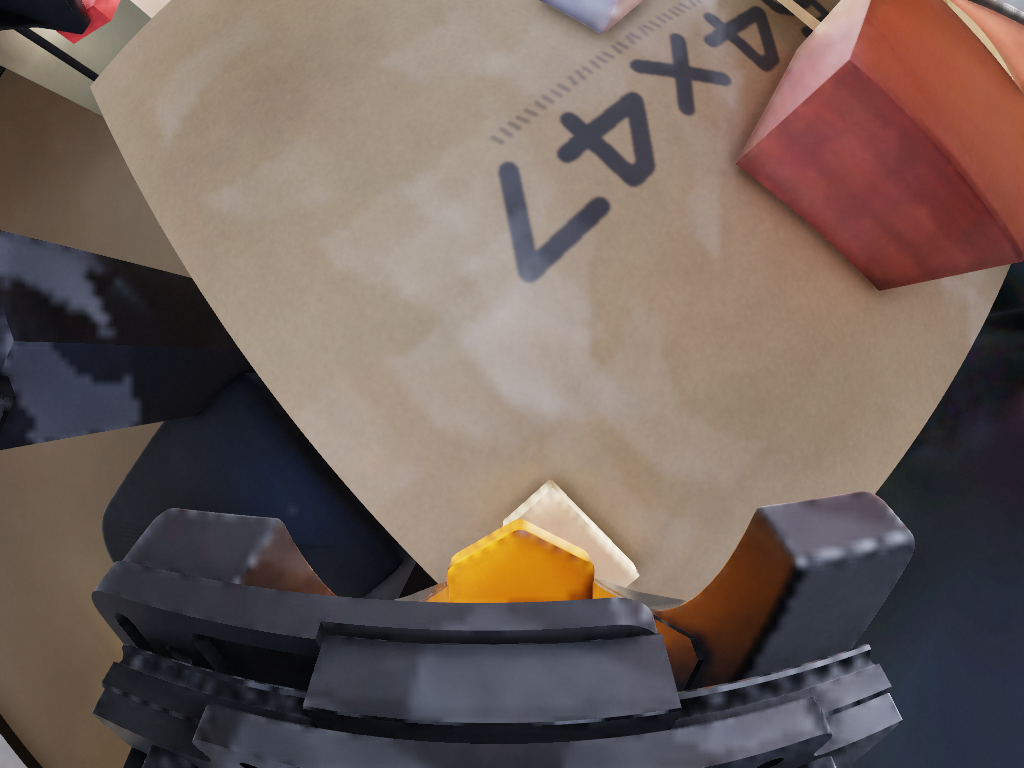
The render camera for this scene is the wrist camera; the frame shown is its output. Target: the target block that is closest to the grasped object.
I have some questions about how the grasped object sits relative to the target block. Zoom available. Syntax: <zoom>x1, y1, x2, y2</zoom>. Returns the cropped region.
<zoom>290, 360, 640, 710</zoom>
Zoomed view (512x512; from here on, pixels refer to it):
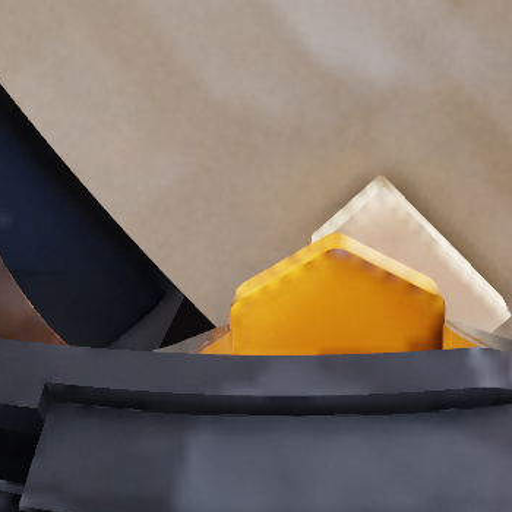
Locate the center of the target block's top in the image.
(414, 286)
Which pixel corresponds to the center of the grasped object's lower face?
(337, 337)
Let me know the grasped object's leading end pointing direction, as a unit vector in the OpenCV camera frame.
[0.00, 0.06, 1.00]
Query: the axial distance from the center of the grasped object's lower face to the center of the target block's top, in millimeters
34 mm
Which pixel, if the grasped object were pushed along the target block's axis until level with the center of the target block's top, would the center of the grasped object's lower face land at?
(336, 283)
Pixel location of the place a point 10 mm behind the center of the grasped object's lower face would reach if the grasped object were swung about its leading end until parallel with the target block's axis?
(337, 357)
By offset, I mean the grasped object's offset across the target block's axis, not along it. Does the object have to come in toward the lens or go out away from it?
out
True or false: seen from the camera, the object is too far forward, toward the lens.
True
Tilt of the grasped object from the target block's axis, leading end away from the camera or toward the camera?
Away
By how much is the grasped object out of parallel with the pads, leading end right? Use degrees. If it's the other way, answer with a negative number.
-1
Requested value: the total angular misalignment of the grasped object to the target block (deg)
6°
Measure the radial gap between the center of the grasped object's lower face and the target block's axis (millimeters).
23 mm
